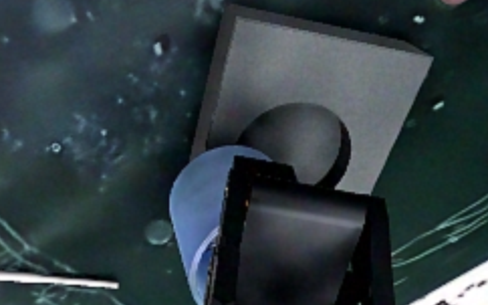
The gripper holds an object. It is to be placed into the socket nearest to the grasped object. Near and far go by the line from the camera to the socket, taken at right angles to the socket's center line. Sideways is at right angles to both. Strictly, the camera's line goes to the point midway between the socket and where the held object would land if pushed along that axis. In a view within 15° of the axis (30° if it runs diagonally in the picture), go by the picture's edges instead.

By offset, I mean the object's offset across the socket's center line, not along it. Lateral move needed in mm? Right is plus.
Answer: 35.5 mm
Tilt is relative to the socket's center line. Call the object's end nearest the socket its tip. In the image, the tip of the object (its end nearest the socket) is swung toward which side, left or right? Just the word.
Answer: left
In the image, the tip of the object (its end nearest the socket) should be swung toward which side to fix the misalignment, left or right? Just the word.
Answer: right
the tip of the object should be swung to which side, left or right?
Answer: right
